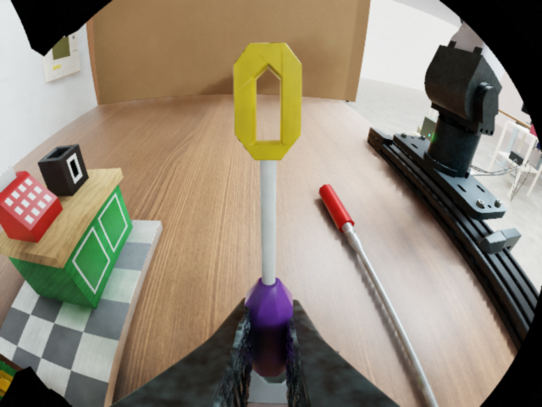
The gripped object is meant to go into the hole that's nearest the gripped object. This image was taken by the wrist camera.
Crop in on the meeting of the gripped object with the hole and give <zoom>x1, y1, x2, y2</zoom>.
<zoom>160, 227, 340, 407</zoom>
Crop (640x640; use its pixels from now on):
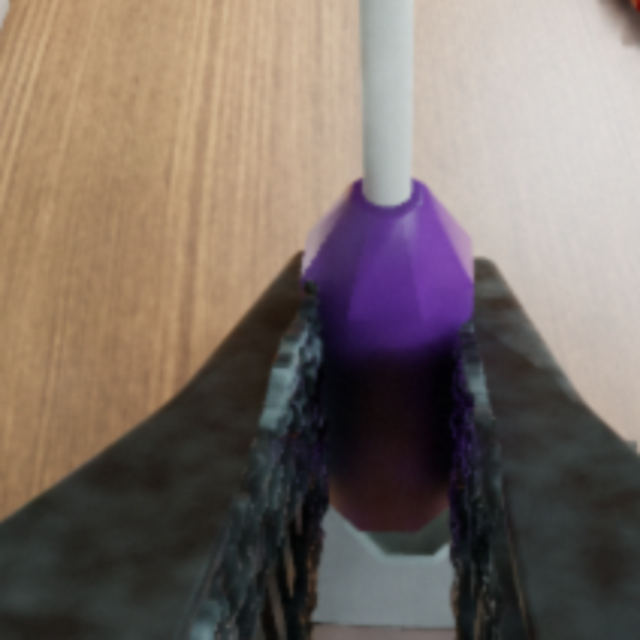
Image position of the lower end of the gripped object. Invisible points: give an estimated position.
(389, 487)
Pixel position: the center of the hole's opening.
(410, 504)
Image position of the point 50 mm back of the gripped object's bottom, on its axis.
(387, 153)
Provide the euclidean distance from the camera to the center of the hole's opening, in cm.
14.3 cm
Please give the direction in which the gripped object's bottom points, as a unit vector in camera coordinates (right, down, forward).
[0.00, 0.93, 0.36]
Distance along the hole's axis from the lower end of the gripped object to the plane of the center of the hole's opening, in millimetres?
31.5 mm
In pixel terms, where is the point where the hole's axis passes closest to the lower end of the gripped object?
(427, 437)
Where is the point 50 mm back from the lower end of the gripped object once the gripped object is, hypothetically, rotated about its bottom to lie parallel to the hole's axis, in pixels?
(422, 283)
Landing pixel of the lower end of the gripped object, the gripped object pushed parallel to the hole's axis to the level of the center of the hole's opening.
(379, 544)
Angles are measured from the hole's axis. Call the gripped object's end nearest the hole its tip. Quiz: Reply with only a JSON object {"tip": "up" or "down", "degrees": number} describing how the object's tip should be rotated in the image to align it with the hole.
{"tip": "up", "degrees": 15}
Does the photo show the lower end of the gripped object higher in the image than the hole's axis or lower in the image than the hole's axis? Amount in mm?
Lower, 6.6 mm
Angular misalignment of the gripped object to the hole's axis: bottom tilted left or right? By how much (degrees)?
Right, 3°
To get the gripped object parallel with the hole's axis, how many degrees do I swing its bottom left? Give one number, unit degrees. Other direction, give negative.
+3
